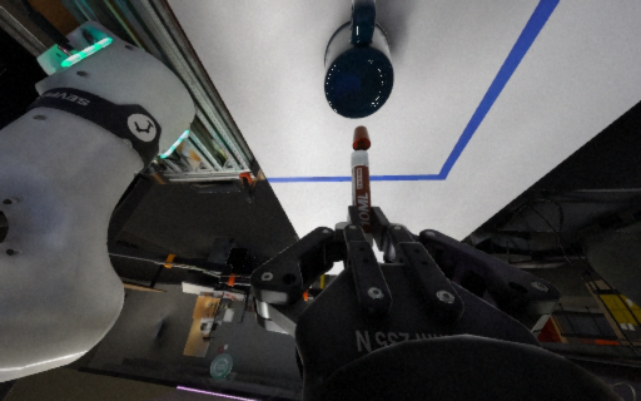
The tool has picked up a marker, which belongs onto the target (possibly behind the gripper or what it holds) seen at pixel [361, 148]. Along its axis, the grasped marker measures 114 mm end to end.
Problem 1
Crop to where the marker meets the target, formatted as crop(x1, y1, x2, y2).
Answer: crop(290, 110, 420, 240)
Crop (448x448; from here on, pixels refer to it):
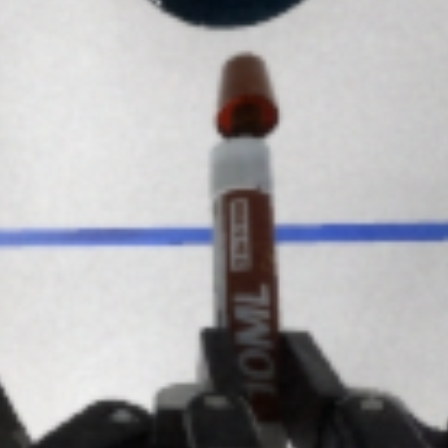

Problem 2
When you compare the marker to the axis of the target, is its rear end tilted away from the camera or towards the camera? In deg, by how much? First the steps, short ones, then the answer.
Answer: If it were straight, the marker would be seen about 43° from end-on
It's seen about 57° from end-on
Its rear end leans 57 - 43 = 14° away from the camera, so its leading end points towards the camera
=> 14 degrees away

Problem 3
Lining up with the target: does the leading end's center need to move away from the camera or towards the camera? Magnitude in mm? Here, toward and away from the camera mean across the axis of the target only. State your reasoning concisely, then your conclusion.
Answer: Leading end at (239, 153), target at (247, 132)
Gap along the axis ≈ 6.0 mm
Pushed straight on, it lands at (238, 139)
Its miss has a component of 6.3 px away from the camera
Scale that way ≈ 2.55 px/mm
Offset = 6.3 / 2.55 = 2.5 mm
=> 2.5 mm towards

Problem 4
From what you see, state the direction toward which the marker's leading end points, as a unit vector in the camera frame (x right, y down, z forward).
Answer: [0.03, -0.94, 0.33]

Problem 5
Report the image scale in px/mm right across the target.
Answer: 3.5

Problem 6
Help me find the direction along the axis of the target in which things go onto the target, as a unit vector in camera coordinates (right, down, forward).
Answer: [0.07, -0.83, 0.55]
